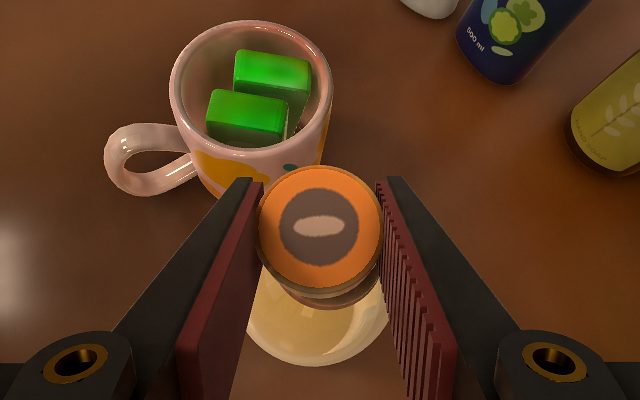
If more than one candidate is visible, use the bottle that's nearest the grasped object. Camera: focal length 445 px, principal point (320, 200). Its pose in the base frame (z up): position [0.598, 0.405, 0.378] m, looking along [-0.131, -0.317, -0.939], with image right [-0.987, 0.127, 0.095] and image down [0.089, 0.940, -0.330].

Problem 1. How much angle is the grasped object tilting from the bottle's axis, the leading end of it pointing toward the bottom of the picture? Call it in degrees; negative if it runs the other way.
-4

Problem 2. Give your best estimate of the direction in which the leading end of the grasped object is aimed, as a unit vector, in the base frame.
[-0.11, -0.05, -0.99]

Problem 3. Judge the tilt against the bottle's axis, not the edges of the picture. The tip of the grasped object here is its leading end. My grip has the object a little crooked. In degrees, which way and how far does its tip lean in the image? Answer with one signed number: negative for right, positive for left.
-6°

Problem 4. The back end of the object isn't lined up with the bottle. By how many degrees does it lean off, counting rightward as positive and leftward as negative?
-6°

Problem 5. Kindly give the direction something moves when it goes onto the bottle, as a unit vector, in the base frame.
[0.00, 0.00, -1.00]

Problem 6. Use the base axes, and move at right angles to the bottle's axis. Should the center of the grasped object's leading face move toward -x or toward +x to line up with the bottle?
-x

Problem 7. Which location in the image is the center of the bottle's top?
(329, 248)

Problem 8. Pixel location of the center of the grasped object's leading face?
(319, 236)

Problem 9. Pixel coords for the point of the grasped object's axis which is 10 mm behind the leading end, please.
(319, 229)

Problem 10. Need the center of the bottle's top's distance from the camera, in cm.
13.2 cm

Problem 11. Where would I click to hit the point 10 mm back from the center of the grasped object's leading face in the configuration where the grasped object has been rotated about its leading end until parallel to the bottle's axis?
(323, 226)

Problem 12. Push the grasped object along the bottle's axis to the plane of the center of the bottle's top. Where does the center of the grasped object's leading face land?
(315, 247)
